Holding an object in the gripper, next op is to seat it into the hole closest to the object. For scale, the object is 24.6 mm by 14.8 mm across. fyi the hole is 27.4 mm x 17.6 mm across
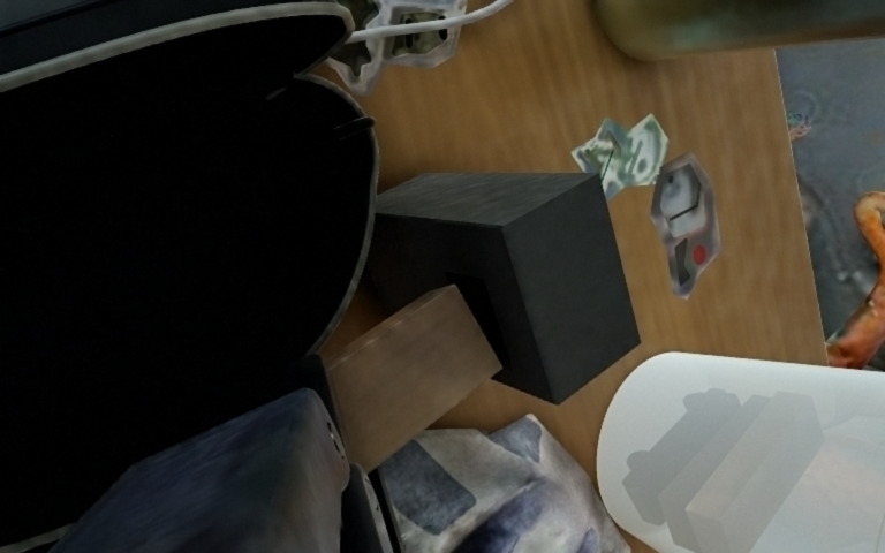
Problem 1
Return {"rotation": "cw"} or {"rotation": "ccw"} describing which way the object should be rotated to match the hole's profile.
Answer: {"rotation": "cw"}

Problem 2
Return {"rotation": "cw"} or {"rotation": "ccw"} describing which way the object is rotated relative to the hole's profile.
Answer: {"rotation": "ccw"}

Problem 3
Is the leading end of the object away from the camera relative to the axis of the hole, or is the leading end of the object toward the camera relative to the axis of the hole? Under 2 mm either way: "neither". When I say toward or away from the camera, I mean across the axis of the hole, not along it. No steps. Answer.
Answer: toward

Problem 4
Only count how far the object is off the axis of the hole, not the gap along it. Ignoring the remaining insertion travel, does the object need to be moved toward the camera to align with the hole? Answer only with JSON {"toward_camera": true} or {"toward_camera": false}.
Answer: {"toward_camera": false}

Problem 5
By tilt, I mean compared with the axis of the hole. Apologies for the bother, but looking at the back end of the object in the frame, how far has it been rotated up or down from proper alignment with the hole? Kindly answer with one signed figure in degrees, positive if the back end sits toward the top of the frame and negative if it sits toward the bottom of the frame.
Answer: -3.2°

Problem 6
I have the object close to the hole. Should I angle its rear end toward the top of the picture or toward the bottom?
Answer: Top

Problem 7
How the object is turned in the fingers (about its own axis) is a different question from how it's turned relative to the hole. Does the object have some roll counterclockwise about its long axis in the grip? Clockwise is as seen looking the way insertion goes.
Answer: yes

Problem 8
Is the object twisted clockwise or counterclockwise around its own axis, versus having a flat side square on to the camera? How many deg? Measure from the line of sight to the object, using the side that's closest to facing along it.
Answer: clockwise, 12.7°

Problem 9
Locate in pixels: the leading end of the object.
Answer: (465, 328)

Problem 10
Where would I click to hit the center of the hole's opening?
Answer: (478, 320)

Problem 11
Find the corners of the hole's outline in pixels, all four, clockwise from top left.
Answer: (444, 270), (483, 279), (513, 371), (474, 356)

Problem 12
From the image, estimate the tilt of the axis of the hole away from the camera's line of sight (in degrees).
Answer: 62.3°

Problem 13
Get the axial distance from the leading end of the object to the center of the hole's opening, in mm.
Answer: 6.9 mm

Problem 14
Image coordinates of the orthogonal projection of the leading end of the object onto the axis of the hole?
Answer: (458, 332)

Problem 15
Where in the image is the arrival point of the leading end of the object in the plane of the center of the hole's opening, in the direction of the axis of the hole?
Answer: (485, 315)

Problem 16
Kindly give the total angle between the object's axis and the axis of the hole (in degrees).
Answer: 3.3°
